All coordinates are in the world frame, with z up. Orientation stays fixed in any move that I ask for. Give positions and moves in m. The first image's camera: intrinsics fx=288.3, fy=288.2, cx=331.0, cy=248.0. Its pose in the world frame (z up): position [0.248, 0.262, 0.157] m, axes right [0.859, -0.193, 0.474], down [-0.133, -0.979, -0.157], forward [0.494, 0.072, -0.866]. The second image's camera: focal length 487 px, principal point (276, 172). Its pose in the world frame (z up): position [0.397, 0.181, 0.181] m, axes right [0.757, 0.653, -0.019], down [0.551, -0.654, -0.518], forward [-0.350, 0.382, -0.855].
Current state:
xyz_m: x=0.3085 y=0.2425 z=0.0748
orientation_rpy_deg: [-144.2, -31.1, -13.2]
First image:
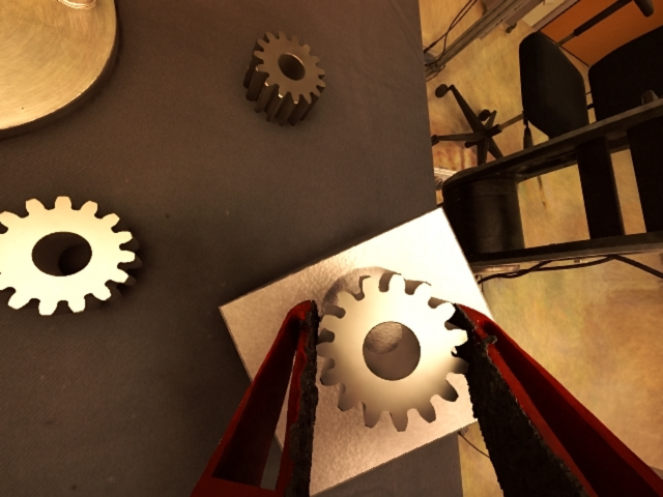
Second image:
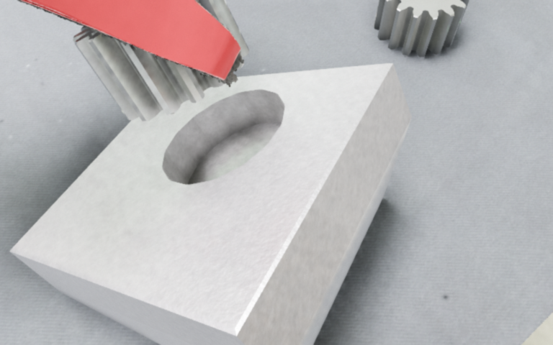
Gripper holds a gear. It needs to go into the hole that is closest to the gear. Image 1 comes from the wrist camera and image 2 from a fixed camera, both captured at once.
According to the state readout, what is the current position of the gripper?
x=0.3085 y=0.2425 z=0.0748
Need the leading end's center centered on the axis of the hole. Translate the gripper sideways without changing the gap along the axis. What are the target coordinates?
x=0.3083 y=0.2426 z=0.0747
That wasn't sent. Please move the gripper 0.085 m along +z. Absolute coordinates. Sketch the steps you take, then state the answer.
Now at x=0.3085 y=0.2425 z=0.0748
Move by x=0.0000 y=0.0000 z=0.0850
x: 0.3085 + 0.0000 = 0.3085
y: 0.2425 + 0.0000 = 0.2425
z: 0.0748 + 0.0850 = 0.1598
Answer: x=0.3085 y=0.2425 z=0.1598
